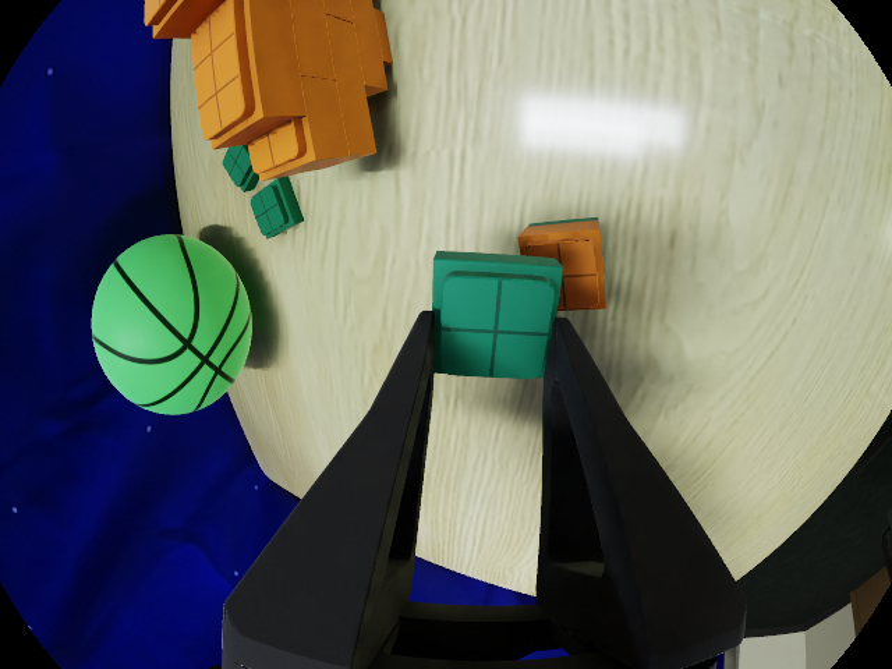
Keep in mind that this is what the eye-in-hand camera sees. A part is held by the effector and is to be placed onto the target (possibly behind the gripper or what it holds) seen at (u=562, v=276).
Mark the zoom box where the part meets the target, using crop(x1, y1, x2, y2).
crop(370, 150, 600, 380)
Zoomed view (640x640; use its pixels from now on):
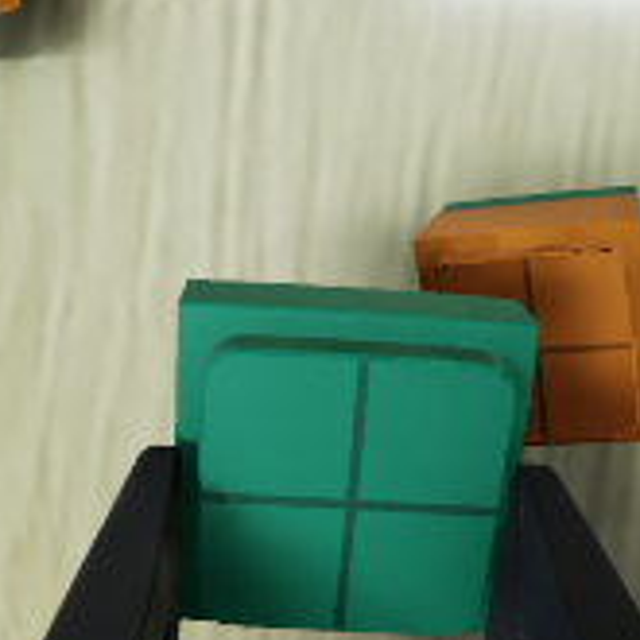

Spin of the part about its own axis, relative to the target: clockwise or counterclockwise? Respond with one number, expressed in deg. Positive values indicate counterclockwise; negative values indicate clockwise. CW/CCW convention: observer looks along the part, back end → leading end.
-14.6

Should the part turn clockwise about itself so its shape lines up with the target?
no

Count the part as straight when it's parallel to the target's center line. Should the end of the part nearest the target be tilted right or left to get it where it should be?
right

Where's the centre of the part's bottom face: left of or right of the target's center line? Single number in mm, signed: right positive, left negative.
-16

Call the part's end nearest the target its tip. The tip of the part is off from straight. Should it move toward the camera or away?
toward

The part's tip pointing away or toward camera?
away

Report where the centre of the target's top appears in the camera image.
(536, 351)

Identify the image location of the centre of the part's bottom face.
(342, 442)

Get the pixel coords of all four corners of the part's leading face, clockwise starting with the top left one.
(186, 278), (517, 299), (474, 588), (180, 573)

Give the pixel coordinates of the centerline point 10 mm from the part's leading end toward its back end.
(348, 484)

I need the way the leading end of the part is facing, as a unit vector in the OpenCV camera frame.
[0.06, -0.44, 0.90]

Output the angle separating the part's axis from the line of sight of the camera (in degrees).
22.0°

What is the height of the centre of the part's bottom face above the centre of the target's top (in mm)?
41 mm

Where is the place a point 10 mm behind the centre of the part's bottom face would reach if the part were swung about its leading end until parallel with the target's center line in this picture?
(312, 487)

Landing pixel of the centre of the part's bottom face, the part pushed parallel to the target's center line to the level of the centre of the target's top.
(421, 322)
